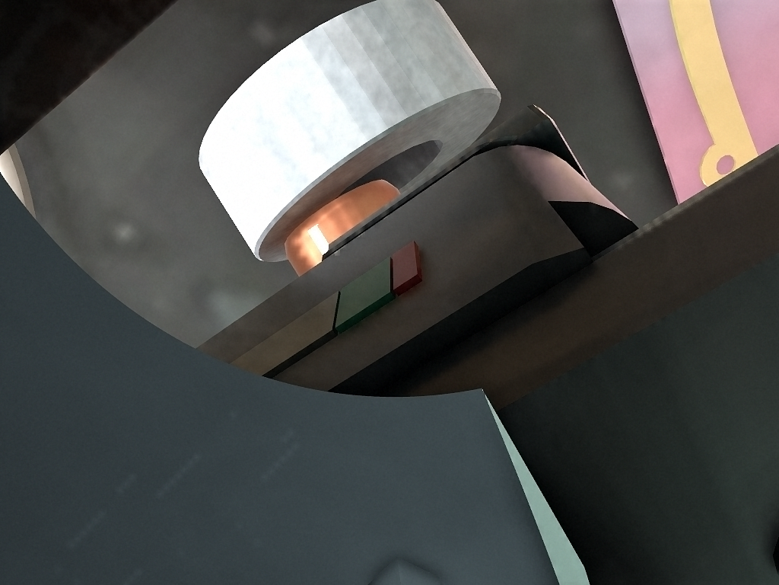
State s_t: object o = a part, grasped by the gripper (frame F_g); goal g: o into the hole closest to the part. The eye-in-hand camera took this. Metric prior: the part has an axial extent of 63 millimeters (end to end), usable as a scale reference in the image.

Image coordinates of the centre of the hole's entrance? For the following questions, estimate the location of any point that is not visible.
(380, 185)

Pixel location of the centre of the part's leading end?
(336, 214)

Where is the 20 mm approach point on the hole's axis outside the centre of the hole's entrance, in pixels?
(433, 265)

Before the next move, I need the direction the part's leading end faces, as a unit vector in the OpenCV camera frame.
[-0.54, -0.84, 0.05]

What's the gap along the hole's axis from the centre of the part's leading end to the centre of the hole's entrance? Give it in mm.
1 mm

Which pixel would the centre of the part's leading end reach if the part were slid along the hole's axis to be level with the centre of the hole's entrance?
(333, 210)

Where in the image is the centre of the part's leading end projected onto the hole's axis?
(383, 189)

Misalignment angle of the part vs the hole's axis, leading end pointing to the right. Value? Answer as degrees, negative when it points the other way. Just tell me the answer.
0

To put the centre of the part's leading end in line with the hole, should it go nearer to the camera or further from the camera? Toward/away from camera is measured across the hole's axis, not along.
further

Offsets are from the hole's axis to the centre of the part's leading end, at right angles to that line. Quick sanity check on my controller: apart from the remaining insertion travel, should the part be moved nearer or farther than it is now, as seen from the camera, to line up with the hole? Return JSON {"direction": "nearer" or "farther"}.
{"direction": "farther"}

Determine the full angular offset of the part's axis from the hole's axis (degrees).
1°
